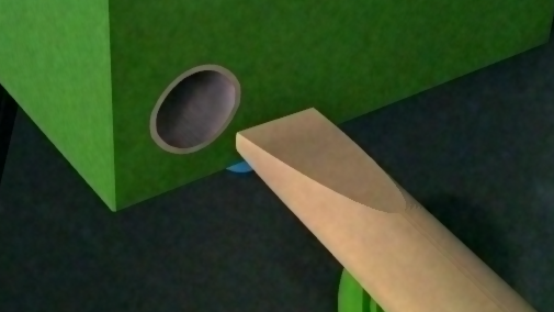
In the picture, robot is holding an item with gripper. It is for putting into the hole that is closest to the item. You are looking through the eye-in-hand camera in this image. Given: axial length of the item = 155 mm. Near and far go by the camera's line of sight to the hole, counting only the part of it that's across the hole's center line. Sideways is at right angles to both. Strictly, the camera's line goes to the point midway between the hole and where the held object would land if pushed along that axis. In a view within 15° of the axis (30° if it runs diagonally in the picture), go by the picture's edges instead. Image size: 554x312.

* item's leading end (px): [273, 126]
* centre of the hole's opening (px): [196, 109]
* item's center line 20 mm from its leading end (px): [352, 205]
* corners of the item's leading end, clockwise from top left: [234, 130], [312, 104], [311, 123], [234, 149]
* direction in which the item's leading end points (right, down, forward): [-0.49, -0.42, 0.76]
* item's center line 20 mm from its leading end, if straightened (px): [364, 200]
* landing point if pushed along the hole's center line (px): [223, 85]
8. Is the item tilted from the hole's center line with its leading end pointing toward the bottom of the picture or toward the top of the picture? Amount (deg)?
4 deg up
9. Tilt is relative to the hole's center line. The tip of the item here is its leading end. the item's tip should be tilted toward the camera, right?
yes
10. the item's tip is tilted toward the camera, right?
no
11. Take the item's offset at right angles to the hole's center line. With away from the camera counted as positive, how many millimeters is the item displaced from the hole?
1.0 mm
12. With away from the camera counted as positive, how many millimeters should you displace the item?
-1.0 mm
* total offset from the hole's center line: 5.5 mm
